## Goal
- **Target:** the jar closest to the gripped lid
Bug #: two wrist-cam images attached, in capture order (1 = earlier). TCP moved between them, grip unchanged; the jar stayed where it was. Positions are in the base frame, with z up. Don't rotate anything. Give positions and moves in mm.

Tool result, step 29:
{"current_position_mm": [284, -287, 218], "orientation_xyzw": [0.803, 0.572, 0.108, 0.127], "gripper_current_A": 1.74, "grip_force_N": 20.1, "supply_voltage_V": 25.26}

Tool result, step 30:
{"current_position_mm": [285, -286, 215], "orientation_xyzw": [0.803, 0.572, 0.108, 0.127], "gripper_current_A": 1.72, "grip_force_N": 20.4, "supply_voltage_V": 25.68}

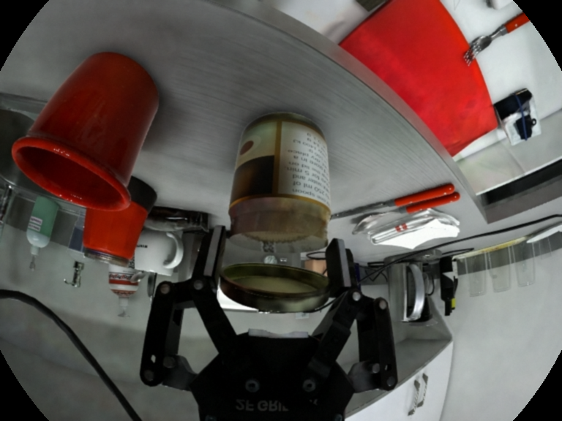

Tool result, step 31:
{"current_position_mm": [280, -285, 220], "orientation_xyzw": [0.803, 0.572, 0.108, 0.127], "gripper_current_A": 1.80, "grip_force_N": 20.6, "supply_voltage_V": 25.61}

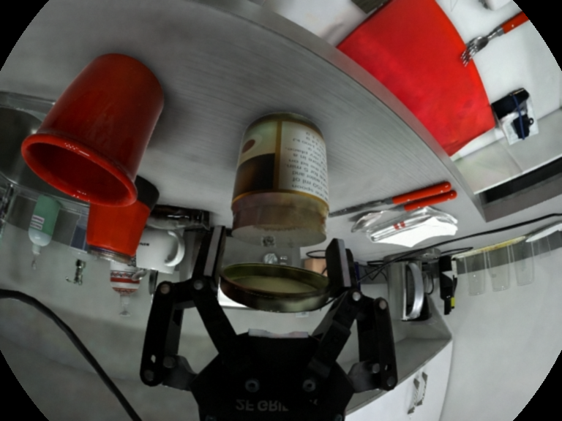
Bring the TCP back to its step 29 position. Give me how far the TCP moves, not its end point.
[4, -2, -2]
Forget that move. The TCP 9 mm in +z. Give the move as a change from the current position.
[0, 0, 9]
